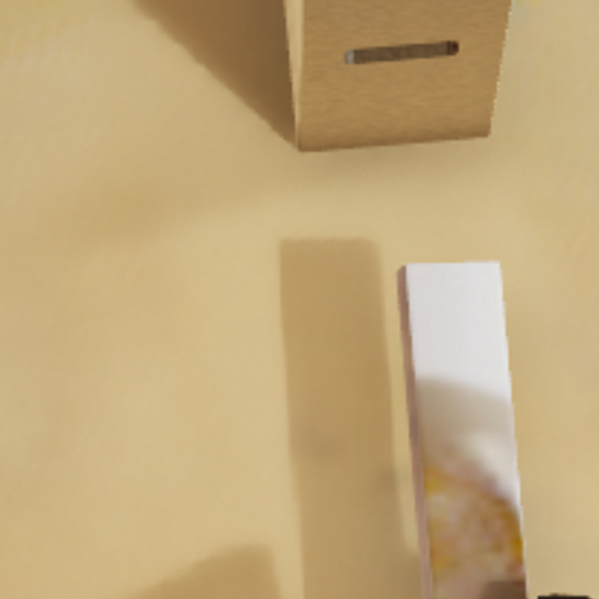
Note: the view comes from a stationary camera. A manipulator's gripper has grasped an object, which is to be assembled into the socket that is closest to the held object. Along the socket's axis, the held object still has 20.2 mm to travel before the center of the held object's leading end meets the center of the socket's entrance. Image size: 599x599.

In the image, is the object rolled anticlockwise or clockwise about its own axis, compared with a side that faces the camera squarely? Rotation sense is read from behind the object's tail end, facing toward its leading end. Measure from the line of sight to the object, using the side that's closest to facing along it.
clockwise
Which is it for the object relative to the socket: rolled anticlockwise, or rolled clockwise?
clockwise
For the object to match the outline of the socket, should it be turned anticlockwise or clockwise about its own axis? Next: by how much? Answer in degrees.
anticlockwise, 11 deg
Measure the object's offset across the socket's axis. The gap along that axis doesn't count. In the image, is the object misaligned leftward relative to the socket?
No
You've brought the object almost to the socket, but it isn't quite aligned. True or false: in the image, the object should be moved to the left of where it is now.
True
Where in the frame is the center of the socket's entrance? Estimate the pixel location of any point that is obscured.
[401, 52]
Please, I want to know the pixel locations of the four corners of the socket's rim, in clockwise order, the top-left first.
[344, 49], [459, 40], [457, 55], [343, 65]
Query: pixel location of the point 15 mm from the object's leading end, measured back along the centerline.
[461, 425]
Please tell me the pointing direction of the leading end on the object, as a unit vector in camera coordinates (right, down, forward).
[-0.08, -0.96, 0.26]
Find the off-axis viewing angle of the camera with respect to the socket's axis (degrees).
75 deg
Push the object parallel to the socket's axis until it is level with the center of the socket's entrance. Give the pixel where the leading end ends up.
[427, 58]
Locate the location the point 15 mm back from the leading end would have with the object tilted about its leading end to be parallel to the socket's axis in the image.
[462, 425]
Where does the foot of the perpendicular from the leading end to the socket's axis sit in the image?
[421, 262]
